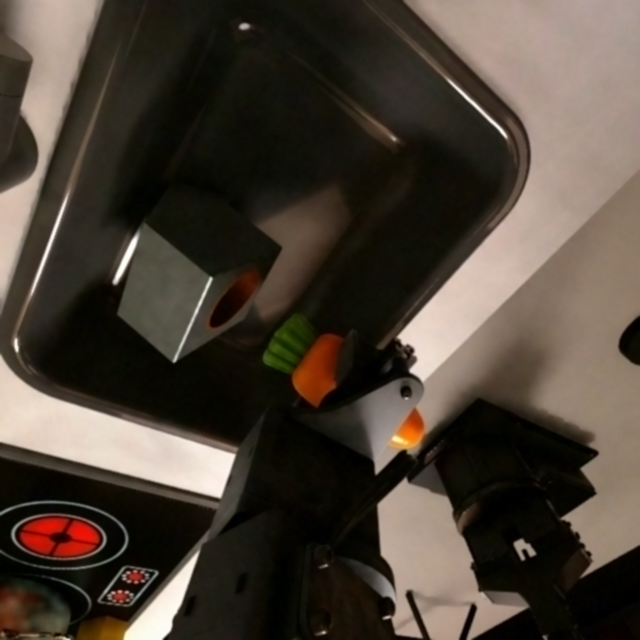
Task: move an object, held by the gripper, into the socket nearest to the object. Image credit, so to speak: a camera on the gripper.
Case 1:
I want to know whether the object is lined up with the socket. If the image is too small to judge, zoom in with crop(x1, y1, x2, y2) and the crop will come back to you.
crop(110, 200, 400, 490)
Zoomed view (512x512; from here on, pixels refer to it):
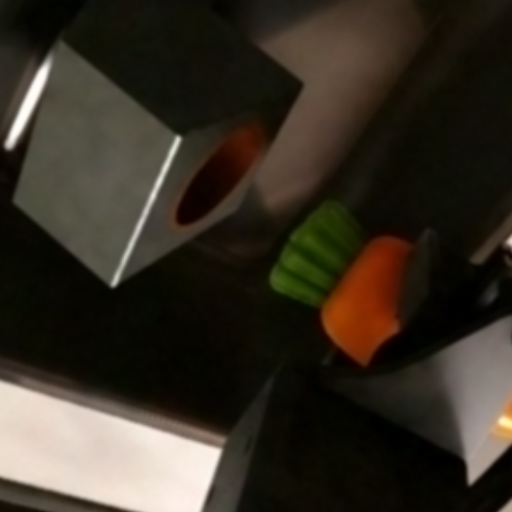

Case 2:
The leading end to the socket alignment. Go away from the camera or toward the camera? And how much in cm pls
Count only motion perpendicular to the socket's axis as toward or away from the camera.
Toward, 0.47 cm

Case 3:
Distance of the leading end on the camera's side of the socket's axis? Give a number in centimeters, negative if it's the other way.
-0.47

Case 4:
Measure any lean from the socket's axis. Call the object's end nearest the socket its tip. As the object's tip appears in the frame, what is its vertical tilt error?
Tip tilted down

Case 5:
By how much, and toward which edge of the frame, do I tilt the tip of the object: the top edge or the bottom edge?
3° toward the top edge

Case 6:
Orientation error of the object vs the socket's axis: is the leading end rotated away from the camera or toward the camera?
Toward

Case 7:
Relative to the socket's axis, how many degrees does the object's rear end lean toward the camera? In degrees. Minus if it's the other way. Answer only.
-4

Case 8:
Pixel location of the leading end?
(292, 233)

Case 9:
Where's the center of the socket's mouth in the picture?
(221, 176)

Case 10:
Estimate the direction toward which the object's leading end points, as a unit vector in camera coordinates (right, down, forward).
[-0.81, -0.59, 0.05]

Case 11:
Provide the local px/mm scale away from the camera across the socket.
1.1

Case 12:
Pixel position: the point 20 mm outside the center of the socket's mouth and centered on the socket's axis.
(272, 219)

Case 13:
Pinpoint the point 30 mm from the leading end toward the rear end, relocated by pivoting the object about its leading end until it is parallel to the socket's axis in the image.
(370, 298)

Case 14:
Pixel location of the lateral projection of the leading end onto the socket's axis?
(289, 232)

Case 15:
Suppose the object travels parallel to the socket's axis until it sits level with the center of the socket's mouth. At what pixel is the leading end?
(225, 179)
